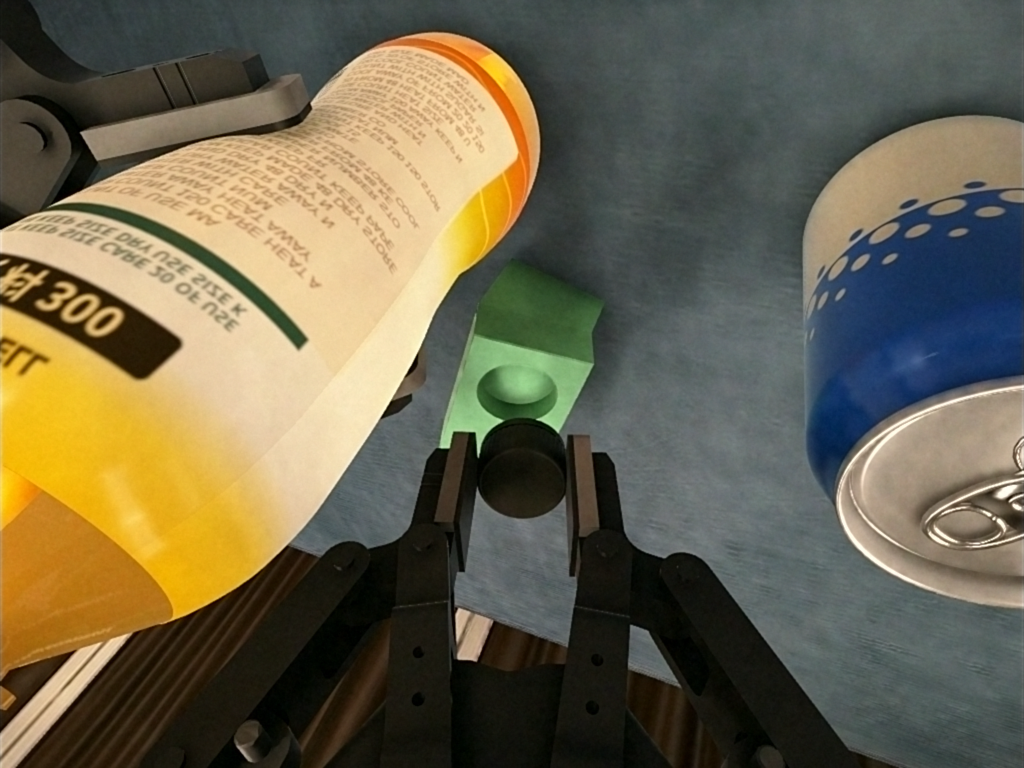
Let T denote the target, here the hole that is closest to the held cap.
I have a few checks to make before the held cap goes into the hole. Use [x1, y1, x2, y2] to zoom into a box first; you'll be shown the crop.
[380, 260, 640, 520]
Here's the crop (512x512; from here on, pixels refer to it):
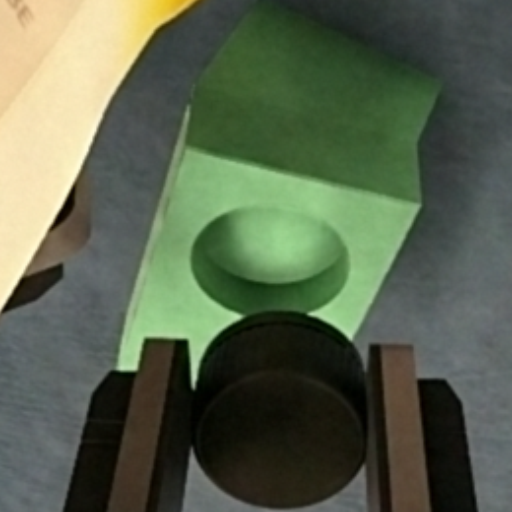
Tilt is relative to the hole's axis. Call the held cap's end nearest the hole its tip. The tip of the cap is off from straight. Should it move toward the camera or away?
toward
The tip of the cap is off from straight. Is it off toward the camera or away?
away
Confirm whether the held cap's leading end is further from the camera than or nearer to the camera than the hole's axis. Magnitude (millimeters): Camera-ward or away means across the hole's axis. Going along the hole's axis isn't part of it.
nearer, 1.7 mm
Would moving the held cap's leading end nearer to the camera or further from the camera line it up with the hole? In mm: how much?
further, 1.7 mm
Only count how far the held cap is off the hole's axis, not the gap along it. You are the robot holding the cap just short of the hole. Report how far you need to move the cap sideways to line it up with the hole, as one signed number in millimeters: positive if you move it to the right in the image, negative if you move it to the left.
-3.3 mm
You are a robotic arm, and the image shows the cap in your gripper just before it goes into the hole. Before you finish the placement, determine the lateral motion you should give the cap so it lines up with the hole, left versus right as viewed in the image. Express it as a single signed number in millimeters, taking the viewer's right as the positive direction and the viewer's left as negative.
-3.3 mm
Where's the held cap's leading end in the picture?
(281, 381)
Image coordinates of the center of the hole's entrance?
(269, 264)
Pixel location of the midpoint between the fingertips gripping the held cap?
(276, 409)
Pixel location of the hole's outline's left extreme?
(189, 260)
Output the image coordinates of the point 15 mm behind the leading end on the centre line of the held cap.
(280, 436)
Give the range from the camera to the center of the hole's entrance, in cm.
21.4 cm
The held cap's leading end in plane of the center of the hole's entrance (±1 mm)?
no
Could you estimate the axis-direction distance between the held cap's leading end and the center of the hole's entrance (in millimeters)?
30.2 mm
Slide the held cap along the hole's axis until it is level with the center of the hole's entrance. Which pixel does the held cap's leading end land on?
(287, 259)
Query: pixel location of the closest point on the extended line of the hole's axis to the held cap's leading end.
(261, 386)
